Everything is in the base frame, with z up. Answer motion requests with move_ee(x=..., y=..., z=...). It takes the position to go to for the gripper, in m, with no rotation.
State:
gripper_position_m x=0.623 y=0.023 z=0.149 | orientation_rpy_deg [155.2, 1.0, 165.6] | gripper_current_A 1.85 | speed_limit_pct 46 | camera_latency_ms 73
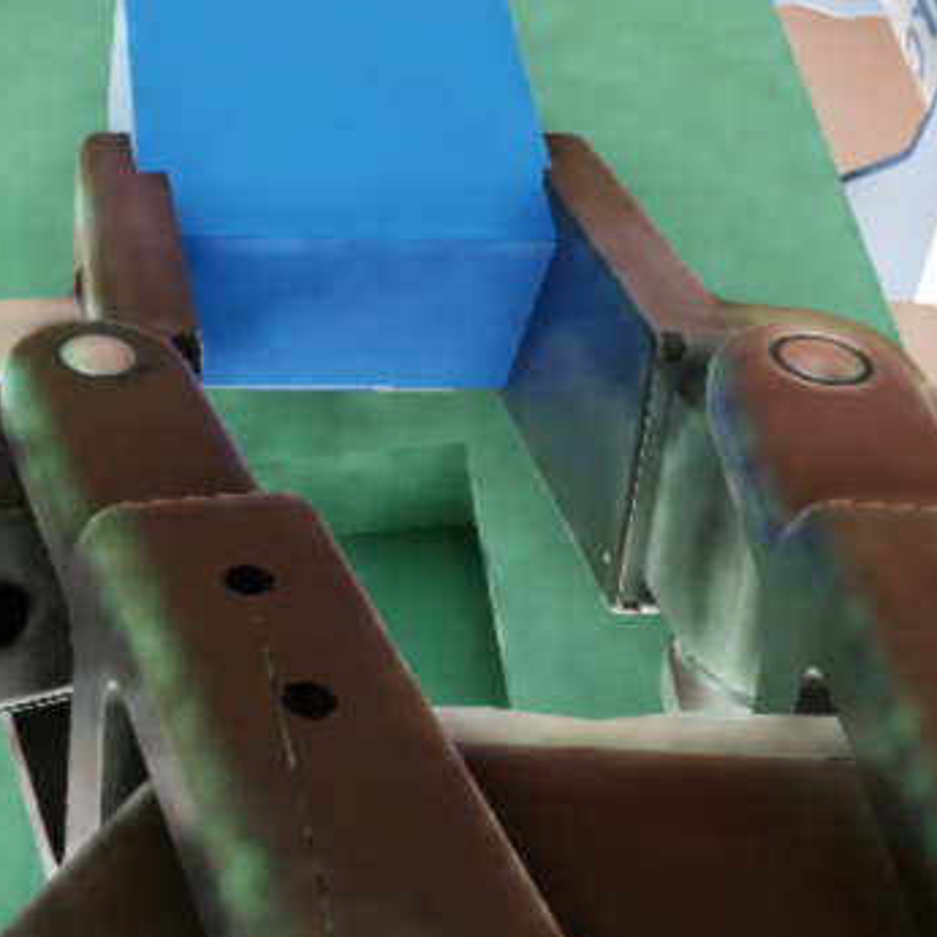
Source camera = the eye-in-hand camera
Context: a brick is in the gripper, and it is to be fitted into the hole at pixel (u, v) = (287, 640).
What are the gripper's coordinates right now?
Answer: x=0.623 y=0.023 z=0.149
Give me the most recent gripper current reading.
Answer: 1.85 A
